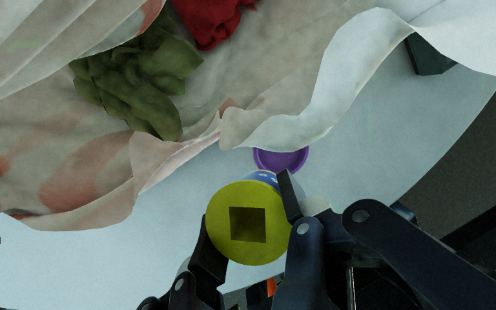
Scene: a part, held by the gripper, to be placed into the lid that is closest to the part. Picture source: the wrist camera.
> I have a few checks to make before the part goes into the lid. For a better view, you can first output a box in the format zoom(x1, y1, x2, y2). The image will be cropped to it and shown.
zoom(170, 90, 330, 250)
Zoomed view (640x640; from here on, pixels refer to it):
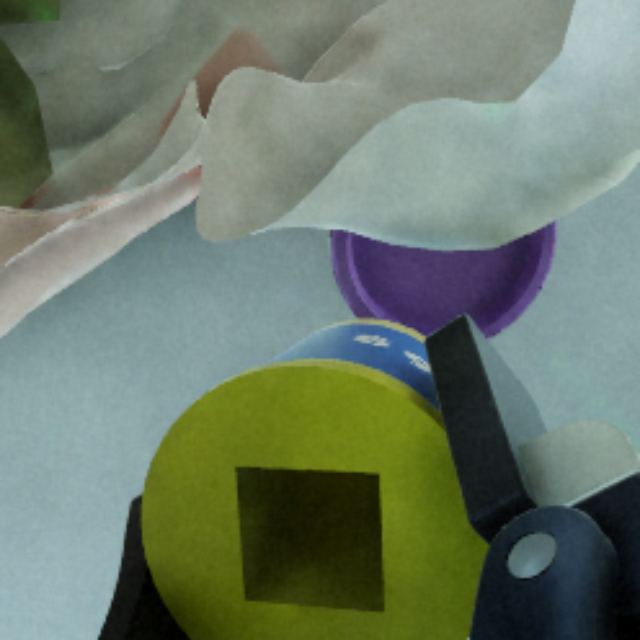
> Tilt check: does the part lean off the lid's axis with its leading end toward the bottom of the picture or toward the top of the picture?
down
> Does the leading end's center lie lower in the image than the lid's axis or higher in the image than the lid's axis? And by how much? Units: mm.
25.2 mm lower
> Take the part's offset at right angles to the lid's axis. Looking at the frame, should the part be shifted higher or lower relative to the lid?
Higher
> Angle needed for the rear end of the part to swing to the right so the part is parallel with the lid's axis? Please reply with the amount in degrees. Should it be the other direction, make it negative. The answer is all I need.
17
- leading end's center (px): (370, 415)
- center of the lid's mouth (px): (446, 242)
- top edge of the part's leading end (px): (372, 316)
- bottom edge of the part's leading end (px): (367, 510)
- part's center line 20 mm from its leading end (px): (352, 462)
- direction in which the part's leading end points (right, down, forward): [0.21, -0.19, 0.96]
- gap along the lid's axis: 32.5 mm
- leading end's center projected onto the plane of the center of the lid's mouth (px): (347, 354)
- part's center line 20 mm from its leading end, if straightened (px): (389, 468)
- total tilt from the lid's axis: 17°
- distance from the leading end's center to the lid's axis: 33.1 mm
